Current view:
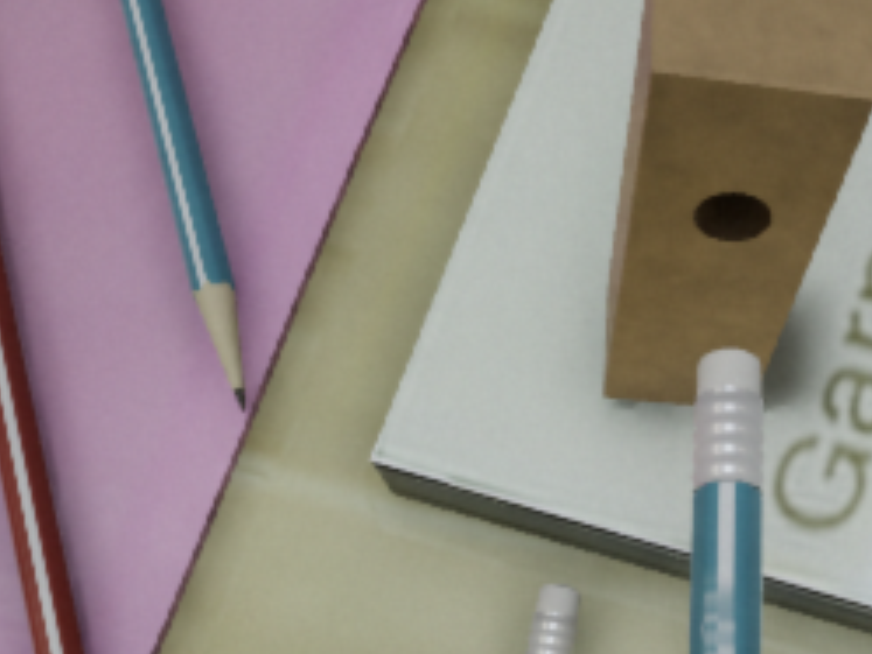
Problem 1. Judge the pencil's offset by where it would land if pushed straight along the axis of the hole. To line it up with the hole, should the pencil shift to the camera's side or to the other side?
the other side
